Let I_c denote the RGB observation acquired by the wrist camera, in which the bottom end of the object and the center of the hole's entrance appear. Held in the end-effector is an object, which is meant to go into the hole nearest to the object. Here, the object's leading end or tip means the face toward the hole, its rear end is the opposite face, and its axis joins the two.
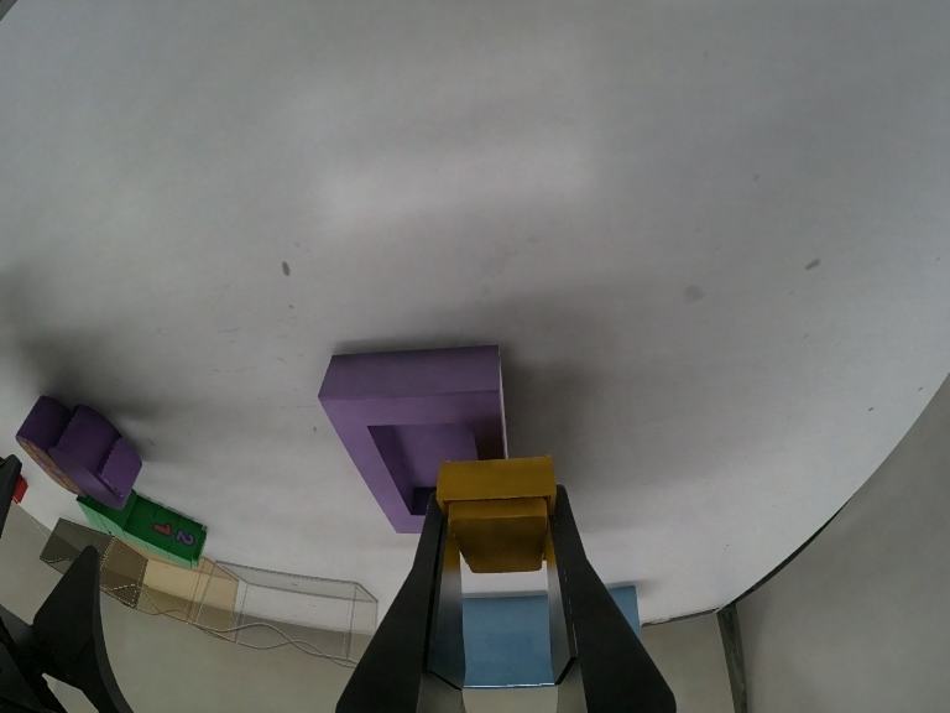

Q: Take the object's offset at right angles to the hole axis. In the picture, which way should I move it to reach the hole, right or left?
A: left
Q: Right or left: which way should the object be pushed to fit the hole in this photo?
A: It should be pushed to the left.
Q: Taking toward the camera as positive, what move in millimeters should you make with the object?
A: -5.8 mm
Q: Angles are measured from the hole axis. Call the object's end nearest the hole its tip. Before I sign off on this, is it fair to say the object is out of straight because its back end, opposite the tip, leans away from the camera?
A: Yes
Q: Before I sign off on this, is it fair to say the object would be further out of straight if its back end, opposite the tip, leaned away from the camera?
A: Yes
